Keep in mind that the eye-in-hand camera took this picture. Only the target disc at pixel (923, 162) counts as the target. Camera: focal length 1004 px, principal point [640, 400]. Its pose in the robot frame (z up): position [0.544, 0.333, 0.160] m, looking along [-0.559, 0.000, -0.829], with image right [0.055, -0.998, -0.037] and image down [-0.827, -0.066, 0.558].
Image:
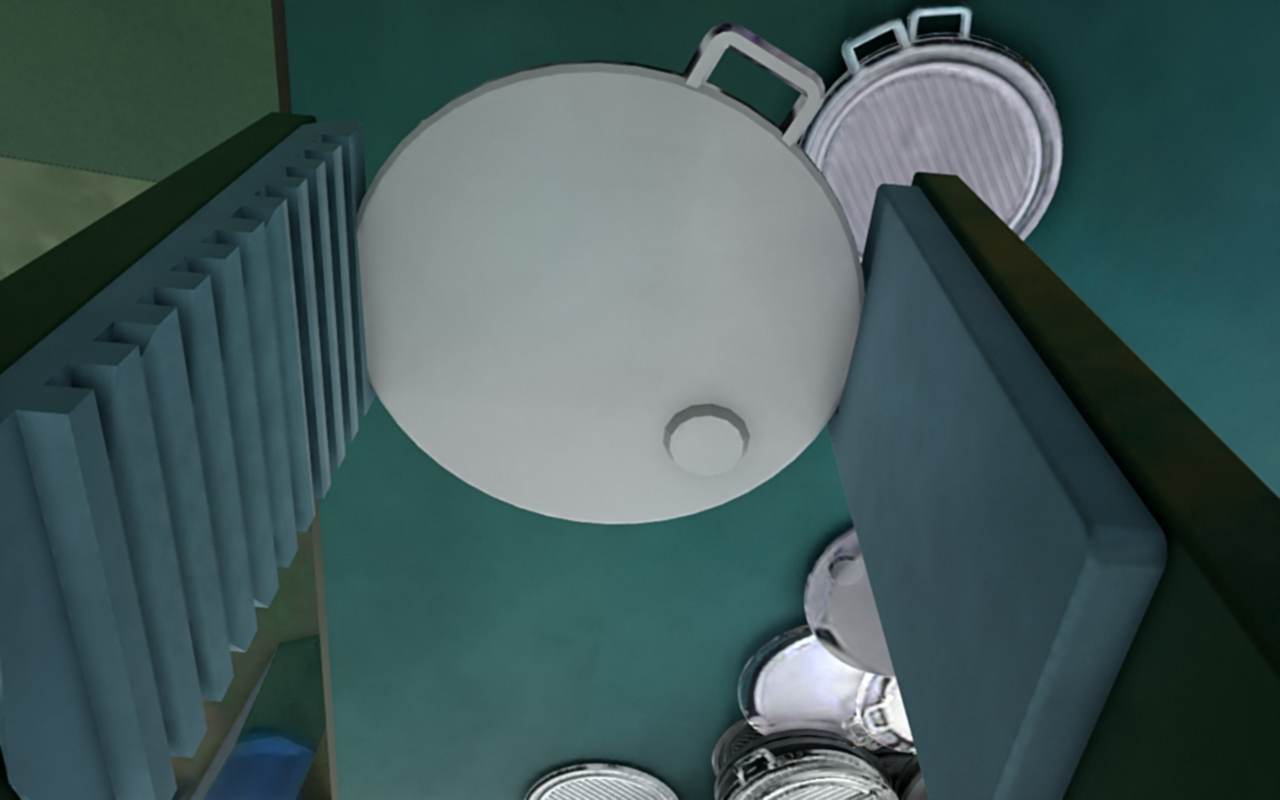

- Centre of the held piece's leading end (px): [617, 297]
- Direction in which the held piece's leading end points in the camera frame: [0.05, -0.55, 0.83]
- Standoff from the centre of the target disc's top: 82.3 mm
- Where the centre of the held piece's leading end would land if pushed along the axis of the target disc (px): [648, 37]

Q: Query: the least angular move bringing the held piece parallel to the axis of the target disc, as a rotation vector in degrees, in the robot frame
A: [1, 0, 0]

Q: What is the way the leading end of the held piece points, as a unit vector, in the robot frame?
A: [0.00, -0.01, -1.00]

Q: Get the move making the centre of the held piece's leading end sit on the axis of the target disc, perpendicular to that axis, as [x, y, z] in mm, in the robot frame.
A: [-16.4, -44.9, 0.0]

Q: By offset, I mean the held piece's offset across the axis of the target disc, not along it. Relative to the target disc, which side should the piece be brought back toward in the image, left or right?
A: Right

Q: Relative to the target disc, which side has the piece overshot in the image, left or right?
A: Left

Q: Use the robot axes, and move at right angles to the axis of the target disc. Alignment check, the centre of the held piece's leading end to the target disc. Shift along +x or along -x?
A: -x

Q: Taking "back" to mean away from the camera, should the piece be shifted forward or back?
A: back

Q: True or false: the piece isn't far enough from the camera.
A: True
